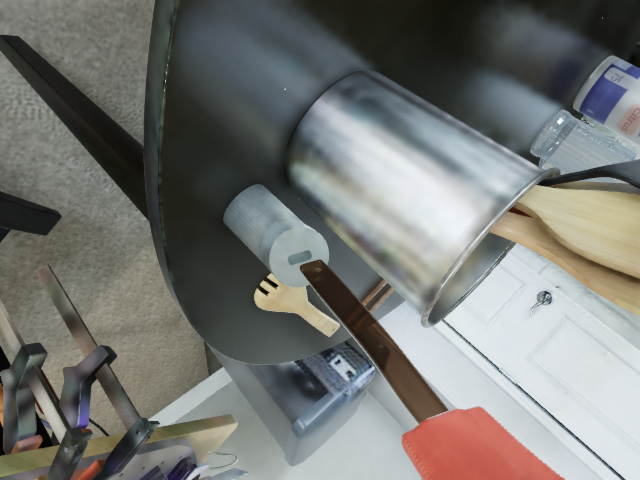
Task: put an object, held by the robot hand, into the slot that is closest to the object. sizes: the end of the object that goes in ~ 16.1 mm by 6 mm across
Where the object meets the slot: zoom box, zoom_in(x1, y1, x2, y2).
zoom_in(250, 230, 350, 330)
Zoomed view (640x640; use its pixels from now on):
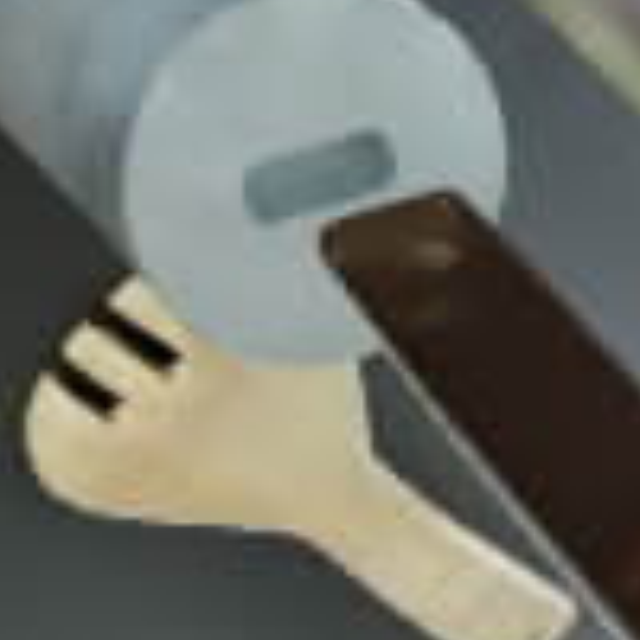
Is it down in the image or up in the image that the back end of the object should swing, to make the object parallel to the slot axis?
Up
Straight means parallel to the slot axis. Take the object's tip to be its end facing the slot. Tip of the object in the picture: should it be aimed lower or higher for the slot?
lower
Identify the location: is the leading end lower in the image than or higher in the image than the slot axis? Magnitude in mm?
2.5 mm lower
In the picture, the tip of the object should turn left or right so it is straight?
left
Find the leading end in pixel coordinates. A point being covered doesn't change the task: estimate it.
[387, 224]
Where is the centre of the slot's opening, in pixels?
[318, 176]
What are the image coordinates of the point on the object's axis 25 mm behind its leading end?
[455, 302]
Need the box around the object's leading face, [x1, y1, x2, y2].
[314, 185, 459, 265]
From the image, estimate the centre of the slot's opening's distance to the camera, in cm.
31.7 cm
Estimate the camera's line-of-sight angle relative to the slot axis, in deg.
21.3
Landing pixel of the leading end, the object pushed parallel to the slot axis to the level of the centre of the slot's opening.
[355, 196]
